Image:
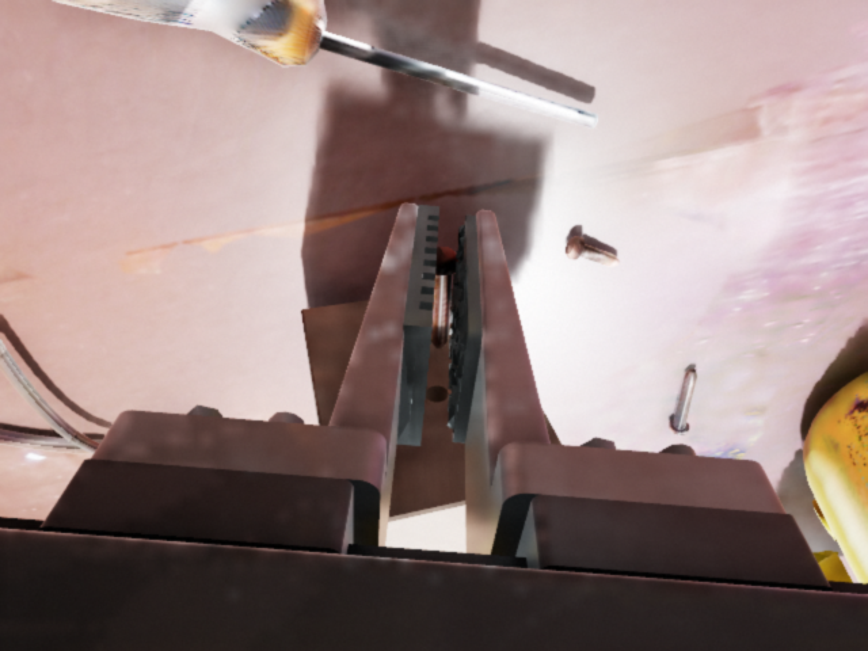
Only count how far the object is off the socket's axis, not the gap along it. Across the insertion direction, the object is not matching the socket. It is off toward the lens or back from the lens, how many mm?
Back from the lens, 1.9 mm.

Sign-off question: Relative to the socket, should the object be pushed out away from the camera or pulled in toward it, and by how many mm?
In toward the camera, 1.9 mm
